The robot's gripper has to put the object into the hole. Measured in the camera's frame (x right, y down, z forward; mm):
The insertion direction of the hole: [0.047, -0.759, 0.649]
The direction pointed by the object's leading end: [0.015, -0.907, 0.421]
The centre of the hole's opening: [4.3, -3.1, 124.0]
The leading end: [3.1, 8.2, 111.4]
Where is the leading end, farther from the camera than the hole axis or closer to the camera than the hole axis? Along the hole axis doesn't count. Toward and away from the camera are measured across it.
closer
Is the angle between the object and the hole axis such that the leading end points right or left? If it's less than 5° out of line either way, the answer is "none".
none
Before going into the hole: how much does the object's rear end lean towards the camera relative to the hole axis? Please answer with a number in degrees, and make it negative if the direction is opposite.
-16
